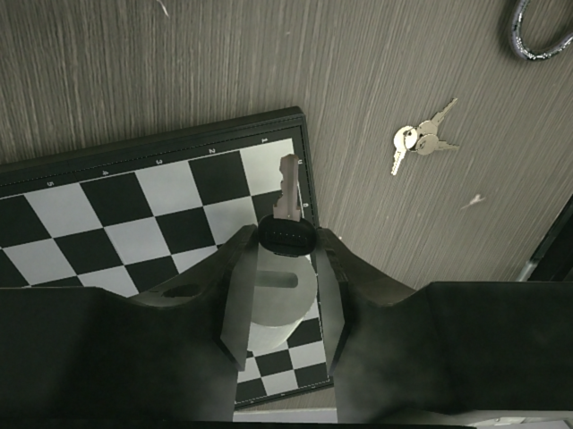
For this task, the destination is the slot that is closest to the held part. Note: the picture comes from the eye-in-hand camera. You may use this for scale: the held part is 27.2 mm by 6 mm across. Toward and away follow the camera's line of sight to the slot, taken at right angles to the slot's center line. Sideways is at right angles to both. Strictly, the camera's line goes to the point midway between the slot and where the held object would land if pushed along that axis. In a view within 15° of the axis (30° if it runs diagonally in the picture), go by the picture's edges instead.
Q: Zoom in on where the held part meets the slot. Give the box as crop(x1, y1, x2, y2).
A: crop(210, 110, 420, 320)
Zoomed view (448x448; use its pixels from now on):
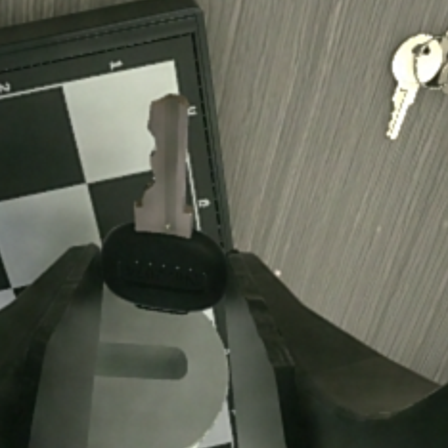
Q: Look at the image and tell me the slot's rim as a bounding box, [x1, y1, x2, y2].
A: [70, 340, 187, 380]
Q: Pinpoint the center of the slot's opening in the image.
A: (130, 360)
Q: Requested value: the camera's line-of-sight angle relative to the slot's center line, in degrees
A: 27°
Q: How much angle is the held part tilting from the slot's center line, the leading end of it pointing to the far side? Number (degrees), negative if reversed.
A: 5
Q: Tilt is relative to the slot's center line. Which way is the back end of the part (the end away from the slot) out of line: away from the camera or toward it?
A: Toward it
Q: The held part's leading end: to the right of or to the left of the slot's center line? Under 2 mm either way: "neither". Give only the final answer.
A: neither
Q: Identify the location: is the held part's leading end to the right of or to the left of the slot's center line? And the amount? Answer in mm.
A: Right, 2 mm
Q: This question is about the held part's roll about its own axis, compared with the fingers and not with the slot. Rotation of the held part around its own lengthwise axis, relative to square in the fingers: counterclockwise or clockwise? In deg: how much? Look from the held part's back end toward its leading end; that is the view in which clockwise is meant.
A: Clockwise, 9°
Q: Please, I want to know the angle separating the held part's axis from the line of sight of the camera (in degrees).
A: 29°
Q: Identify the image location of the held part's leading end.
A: (163, 302)
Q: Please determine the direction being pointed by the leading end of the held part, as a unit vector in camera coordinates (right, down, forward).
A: [0.00, 0.59, 0.81]
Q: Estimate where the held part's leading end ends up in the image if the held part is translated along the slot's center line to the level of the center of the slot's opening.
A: (137, 360)
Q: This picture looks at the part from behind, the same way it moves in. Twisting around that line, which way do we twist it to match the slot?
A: Counterclockwise.
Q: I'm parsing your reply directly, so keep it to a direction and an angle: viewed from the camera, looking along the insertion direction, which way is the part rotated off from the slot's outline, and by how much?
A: clockwise 12°
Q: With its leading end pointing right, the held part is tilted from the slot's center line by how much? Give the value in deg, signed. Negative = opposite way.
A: 12
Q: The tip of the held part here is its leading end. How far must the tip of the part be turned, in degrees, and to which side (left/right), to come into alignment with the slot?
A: 12 degrees, left
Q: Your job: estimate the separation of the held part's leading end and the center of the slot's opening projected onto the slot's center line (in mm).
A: 30 mm
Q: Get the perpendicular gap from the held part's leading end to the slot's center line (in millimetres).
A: 2 mm
